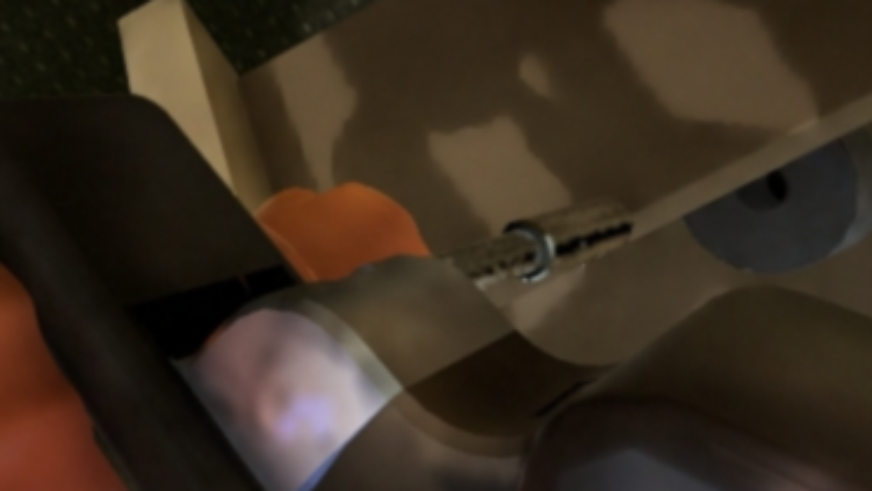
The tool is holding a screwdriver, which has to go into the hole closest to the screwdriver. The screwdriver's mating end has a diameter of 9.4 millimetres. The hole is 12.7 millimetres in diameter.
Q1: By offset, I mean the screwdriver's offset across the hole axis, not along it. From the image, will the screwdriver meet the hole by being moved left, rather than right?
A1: Yes
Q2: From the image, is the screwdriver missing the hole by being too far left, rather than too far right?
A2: No
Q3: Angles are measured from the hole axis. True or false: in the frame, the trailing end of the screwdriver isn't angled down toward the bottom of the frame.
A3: False
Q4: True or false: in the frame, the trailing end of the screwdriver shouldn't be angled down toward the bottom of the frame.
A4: True
